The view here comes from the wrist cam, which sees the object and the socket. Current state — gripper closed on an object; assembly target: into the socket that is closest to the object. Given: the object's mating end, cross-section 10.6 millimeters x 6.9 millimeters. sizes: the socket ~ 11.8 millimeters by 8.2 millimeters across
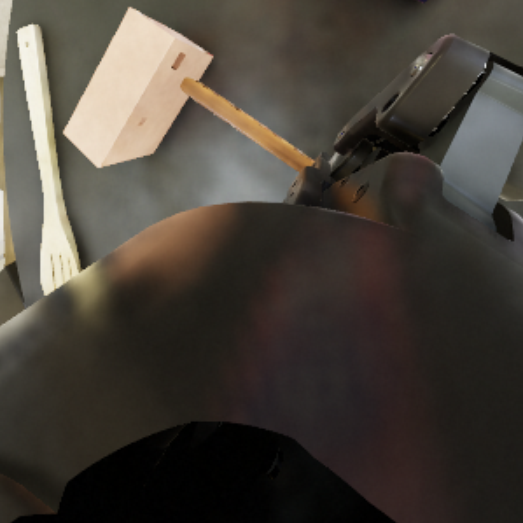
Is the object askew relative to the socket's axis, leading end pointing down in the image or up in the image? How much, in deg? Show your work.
Leading end at [183, 81]
50 mm back along its center line: [252, 128]
If it were straight, that would be at [250, 130]
The difference has a component of 2.3 px up in the image
At about 1.78 px/mm, that's 2.3 / 1.78 = 1.3 mm
Its rear end leans asin(1.3 / 50) = 1° that way, so its leading end points down in the image
So: down, 1°
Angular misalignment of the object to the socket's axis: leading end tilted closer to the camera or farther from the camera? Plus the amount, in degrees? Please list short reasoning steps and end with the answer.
If it were straight, the object would be seen about 65° from end-on
It's seen about 69° from end-on
Its rear end leans 69 - 65 = 4° farther from the camera, so its leading end points closer to the camera
So: closer, 4°
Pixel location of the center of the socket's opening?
[178, 61]
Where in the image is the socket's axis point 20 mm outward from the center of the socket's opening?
[203, 78]
